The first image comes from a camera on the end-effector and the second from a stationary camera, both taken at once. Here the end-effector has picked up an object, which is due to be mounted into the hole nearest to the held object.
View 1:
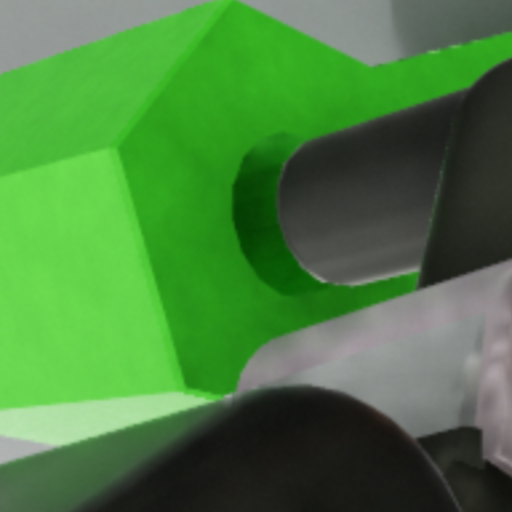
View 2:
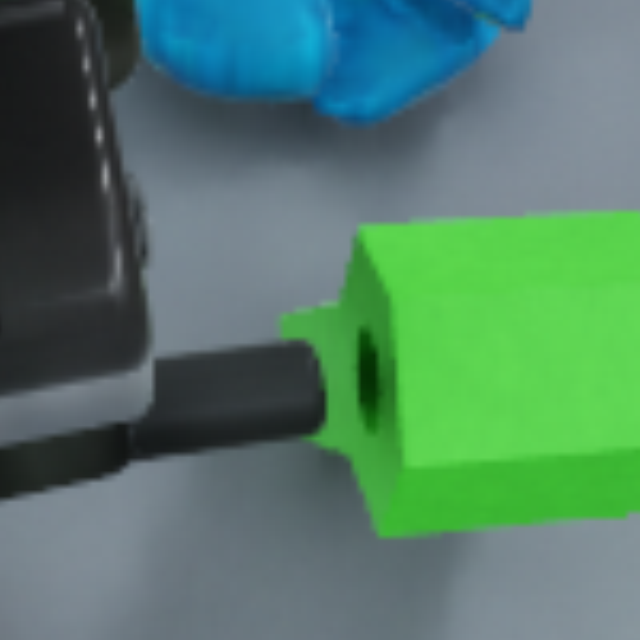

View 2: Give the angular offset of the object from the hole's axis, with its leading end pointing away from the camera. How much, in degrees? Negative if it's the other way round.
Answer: 1

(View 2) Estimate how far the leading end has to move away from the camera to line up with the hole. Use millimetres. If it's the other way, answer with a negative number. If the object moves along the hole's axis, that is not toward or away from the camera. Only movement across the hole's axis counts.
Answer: 4.2

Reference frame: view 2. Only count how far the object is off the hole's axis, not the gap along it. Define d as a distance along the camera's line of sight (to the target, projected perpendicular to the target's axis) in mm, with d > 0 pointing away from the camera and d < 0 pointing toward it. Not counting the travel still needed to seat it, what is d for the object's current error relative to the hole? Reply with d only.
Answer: -4.2

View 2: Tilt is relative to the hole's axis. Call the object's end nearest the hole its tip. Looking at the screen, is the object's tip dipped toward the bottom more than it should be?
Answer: No

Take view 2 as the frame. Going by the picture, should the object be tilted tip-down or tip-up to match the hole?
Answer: tip-down

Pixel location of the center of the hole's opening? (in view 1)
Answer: [294, 214]

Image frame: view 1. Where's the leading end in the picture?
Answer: [321, 215]

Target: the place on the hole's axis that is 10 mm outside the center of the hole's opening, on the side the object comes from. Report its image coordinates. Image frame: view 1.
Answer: [383, 196]

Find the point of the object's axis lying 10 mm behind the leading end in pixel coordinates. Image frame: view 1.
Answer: [415, 188]

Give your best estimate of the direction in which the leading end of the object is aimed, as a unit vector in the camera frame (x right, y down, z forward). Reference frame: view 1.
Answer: [-0.74, 0.24, 0.63]

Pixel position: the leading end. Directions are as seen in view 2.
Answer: [318, 385]

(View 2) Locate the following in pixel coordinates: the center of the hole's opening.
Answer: [367, 380]

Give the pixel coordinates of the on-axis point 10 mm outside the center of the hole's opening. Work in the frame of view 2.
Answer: [287, 386]

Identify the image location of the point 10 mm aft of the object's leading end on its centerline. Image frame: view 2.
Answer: [236, 396]

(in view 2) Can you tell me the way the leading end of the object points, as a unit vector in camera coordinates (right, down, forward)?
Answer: [0.97, -0.11, 0.20]

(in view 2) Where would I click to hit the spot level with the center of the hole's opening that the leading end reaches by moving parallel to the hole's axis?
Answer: [375, 381]

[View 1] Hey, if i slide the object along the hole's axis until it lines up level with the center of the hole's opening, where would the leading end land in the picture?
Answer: [260, 227]
